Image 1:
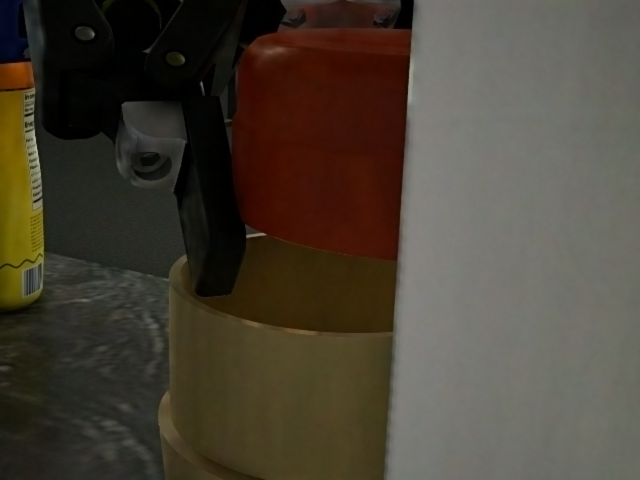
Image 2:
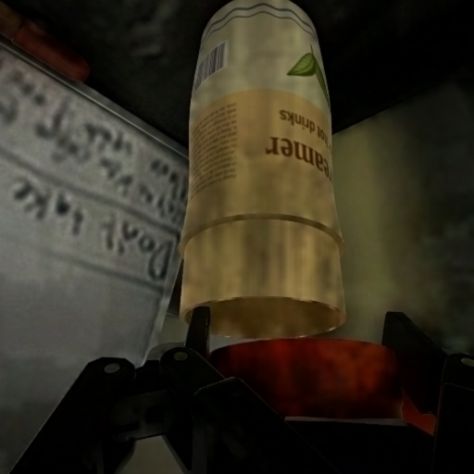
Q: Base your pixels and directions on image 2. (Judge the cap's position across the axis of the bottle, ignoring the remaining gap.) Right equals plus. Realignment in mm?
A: -14.9 mm
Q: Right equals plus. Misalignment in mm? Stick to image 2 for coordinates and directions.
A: 14.9 mm
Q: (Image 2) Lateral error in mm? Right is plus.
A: 14.9 mm
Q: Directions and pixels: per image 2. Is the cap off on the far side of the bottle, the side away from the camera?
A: Yes
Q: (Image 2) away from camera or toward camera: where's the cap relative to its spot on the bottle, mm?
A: away from camera, 5.0 mm
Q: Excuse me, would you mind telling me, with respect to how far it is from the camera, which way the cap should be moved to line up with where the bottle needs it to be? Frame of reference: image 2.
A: Nearer the camera
